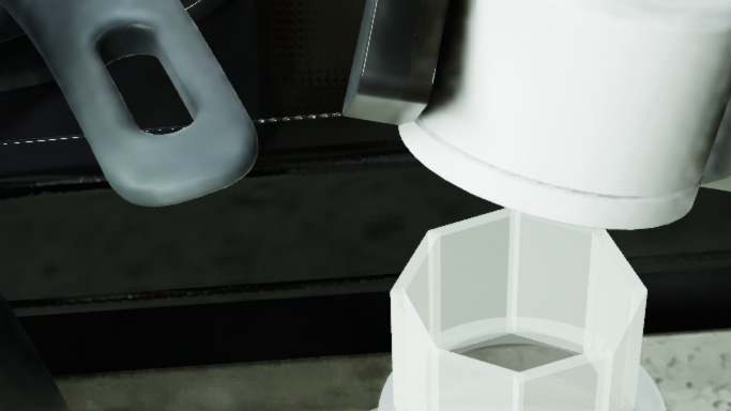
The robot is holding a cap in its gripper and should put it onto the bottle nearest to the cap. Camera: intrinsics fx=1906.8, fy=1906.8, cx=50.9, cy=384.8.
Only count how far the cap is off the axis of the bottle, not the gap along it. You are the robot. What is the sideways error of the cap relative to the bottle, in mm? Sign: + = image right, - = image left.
+2.4 mm

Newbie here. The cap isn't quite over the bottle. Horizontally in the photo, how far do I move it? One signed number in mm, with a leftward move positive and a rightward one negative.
+2.4 mm

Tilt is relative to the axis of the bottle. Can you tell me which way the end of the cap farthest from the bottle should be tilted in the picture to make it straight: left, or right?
Left

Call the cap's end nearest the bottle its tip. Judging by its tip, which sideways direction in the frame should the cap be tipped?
Right

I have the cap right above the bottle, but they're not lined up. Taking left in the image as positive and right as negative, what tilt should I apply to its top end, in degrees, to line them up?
14°

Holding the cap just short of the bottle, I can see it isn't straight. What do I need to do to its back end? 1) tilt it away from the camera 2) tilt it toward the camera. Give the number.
2

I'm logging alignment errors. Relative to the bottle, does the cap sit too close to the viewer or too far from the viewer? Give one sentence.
It sits too far from the viewer.
